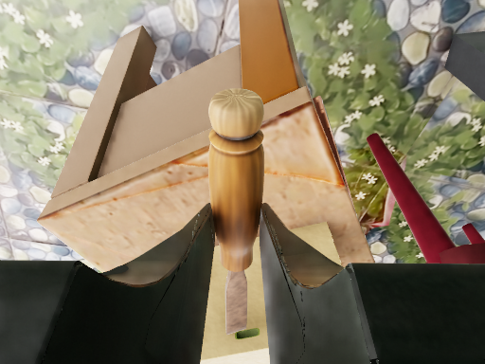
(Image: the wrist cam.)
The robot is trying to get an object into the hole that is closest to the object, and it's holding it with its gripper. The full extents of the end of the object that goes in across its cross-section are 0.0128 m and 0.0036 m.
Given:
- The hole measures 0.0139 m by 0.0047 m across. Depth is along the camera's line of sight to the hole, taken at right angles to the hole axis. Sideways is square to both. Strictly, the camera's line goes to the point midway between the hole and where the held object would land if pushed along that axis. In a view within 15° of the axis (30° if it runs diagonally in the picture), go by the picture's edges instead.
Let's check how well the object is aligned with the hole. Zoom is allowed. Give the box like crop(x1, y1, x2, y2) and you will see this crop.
crop(170, 260, 270, 360)
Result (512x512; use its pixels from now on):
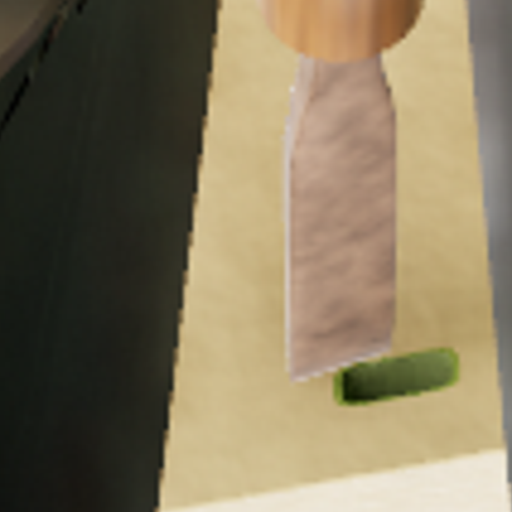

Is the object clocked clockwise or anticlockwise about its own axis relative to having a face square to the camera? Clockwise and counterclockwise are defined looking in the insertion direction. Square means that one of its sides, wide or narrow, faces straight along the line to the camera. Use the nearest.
Anticlockwise

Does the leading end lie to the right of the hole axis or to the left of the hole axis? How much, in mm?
5.1 mm left

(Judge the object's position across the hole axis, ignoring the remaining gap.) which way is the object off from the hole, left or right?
left

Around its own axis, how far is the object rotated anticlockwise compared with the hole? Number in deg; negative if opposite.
16

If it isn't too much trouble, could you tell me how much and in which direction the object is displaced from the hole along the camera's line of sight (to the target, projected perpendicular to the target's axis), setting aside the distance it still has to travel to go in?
2.9 mm away from the camera

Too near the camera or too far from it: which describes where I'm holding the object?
Too far from it.

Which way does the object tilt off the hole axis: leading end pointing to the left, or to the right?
Left
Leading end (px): (341, 365)
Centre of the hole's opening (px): (396, 377)
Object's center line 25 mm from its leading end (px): (342, 255)
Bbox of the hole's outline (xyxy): [341, 351, 452, 403]
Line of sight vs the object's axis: 27°
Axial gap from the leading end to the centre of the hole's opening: 4.2 mm
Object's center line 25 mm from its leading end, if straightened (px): (281, 261)
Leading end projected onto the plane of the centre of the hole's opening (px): (350, 381)
